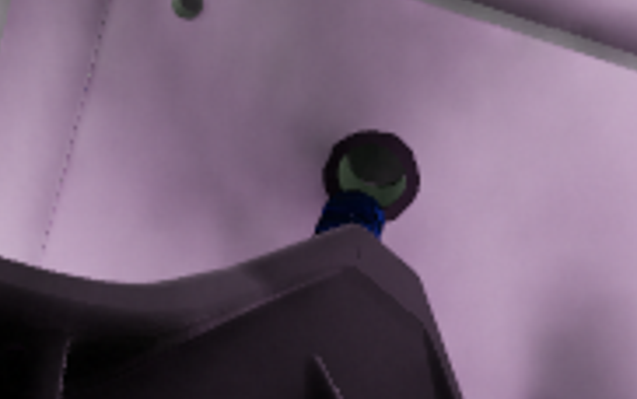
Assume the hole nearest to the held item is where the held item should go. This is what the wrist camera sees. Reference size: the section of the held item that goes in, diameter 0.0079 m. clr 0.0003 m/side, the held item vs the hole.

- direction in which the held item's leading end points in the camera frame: [0.24, -0.31, 0.92]
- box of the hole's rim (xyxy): [337, 144, 405, 209]
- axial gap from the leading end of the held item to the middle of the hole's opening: 2 mm
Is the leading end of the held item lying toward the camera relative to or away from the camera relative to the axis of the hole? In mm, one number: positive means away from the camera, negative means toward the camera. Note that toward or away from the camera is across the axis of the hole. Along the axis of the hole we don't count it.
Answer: 5
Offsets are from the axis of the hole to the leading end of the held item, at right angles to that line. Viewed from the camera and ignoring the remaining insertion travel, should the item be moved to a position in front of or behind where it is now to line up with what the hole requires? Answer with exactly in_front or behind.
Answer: in_front
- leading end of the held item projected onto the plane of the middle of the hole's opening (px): [356, 210]
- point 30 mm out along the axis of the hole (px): [338, 270]
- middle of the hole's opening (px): [371, 177]
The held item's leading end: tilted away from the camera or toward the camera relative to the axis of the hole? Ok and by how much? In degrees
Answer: Hard to tell from this view: probably between 34 degrees toward and 4 degrees away. A closer look or another angle would help.
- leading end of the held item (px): [353, 216]
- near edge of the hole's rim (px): [382, 146]
